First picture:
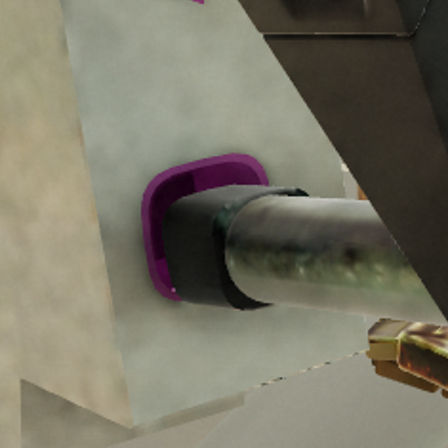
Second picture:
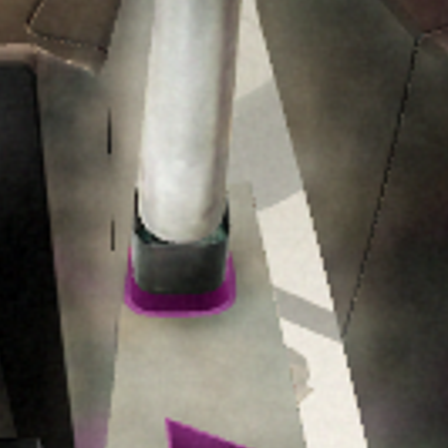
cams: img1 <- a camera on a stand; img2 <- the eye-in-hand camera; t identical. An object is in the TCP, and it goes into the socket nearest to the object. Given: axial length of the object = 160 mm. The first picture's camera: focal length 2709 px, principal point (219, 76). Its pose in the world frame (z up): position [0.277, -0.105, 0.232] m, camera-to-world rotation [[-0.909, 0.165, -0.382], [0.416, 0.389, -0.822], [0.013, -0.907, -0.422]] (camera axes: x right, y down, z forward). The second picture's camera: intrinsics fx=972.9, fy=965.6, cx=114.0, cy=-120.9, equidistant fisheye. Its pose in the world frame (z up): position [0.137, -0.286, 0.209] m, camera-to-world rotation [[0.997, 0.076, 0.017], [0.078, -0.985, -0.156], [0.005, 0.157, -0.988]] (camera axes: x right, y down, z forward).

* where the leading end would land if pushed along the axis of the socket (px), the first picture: (210, 242)
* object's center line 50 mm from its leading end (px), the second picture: (188, 33)
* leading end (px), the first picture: (214, 243)
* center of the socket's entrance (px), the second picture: (178, 276)

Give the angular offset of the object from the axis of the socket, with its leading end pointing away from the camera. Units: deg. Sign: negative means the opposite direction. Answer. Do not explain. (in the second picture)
6

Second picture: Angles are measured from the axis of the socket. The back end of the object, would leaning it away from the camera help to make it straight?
Yes
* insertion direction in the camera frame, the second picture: [0.01, 0.90, 0.43]
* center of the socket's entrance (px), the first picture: (209, 226)

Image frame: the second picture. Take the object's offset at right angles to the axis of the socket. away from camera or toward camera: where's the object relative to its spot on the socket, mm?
away from camera, 2.0 mm

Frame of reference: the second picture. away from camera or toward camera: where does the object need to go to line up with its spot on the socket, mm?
toward camera, 2.0 mm

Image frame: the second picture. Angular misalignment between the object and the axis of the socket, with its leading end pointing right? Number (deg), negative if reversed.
0
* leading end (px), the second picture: (178, 264)
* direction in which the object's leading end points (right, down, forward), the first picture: [-0.47, 0.01, 0.88]
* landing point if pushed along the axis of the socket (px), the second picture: (178, 267)
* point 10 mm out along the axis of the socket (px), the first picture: (249, 239)
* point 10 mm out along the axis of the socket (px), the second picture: (180, 234)

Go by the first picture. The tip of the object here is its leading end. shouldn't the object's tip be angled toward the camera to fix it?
yes

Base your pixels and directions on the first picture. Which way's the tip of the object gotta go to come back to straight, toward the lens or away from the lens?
Toward

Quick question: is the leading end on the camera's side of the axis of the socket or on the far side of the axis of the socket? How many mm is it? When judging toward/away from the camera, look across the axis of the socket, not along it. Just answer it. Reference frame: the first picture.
far side, 0.8 mm

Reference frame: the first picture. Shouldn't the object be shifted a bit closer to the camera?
Yes
